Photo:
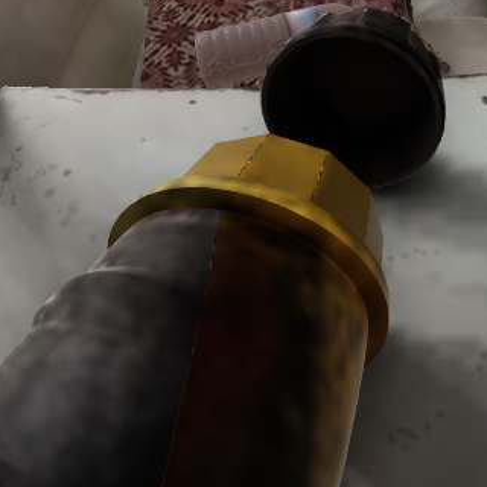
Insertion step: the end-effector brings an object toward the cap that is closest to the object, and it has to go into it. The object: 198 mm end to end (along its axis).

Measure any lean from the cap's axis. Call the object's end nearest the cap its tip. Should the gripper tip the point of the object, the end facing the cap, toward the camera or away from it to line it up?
Toward the camera
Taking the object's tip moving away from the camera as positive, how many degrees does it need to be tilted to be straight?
-15°
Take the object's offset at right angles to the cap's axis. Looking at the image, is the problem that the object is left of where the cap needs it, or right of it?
It's left of it.
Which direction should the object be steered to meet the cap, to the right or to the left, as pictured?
It should be steered to the right.
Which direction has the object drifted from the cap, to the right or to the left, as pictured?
It has drifted to the left.
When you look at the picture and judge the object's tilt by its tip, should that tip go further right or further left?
The tip should go further right.
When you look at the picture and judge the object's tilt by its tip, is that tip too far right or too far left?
The tip is too far left.
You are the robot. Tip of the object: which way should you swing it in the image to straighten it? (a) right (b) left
a
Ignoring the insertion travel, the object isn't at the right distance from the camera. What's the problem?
It's too far from the camera.
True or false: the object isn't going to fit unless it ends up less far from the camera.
True
